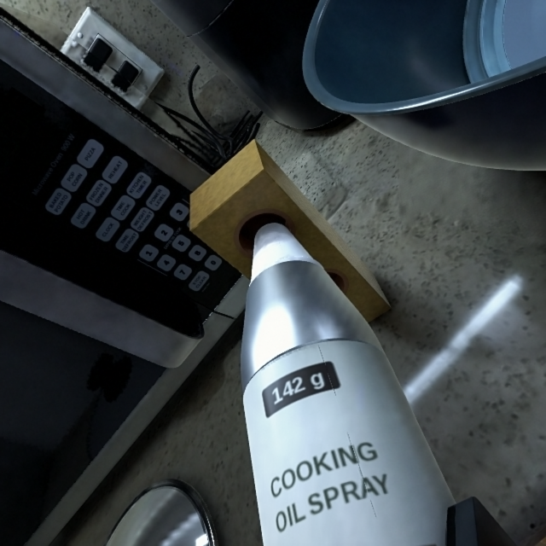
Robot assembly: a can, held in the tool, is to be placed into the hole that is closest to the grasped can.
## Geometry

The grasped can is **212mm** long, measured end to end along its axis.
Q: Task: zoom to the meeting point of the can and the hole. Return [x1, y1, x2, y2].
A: [160, 190, 330, 360]
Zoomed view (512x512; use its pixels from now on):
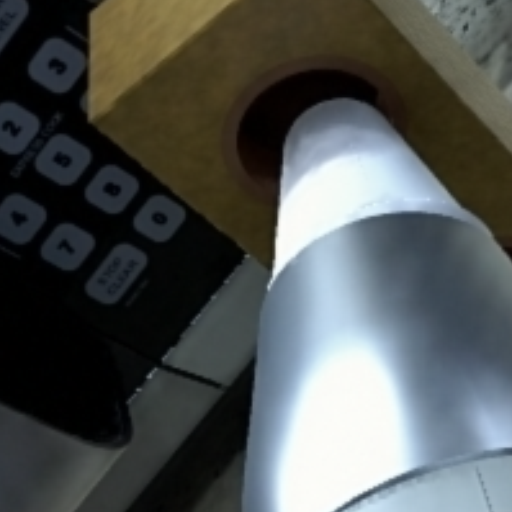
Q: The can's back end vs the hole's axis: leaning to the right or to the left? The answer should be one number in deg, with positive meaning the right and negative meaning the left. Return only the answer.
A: 1
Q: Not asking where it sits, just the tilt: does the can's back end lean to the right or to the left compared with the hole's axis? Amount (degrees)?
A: right, 1°
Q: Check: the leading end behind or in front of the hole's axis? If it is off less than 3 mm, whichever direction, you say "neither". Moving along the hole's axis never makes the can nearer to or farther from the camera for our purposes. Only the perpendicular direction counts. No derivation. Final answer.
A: neither
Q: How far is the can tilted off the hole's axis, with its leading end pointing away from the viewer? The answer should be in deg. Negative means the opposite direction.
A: -4
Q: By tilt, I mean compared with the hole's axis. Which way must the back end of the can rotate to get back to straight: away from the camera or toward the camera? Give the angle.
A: Toward the camera, 4°
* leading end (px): (334, 133)
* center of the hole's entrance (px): (315, 136)
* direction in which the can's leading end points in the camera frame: [-0.18, -0.66, 0.73]
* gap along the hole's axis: 4 mm
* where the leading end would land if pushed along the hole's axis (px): (331, 122)
